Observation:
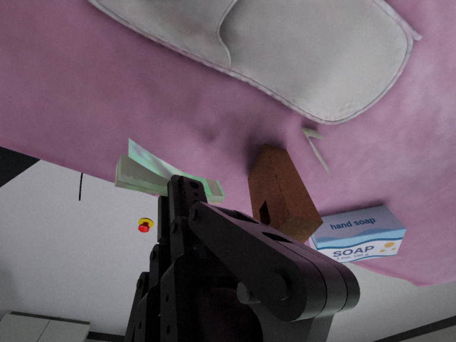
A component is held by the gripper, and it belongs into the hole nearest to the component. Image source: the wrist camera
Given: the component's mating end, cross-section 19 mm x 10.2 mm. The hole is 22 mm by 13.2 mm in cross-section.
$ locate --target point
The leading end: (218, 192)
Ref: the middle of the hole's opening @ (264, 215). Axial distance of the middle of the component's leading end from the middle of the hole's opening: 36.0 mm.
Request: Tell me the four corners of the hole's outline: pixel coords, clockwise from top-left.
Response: (265, 199), (270, 221), (263, 232), (259, 210)
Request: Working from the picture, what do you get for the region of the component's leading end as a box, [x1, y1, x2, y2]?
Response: [212, 180, 225, 204]
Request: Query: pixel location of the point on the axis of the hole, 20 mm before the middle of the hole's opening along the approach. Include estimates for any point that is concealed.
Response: (240, 210)
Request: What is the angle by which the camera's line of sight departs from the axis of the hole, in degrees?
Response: 66
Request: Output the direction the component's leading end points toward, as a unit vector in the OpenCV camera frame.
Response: [0.75, 0.25, 0.61]
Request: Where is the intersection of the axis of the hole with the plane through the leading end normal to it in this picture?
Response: (219, 205)
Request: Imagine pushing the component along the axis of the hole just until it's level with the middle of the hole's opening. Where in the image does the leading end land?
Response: (258, 201)
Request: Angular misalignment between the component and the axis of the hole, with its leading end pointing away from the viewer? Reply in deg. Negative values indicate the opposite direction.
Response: 27
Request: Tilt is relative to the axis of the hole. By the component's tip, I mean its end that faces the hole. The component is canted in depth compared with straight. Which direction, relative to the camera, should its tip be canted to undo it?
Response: Toward the camera
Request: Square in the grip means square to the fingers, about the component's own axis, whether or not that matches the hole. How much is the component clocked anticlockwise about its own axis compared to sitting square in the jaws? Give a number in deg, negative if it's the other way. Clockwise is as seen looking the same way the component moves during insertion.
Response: 1
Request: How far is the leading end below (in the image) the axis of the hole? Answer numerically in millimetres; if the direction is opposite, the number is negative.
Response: -9.8
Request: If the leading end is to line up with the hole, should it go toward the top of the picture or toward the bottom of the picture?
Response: down
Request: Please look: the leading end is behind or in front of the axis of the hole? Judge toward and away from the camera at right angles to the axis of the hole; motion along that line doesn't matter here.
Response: behind
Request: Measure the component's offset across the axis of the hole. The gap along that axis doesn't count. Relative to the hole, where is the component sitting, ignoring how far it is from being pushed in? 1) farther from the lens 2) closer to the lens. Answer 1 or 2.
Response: 1
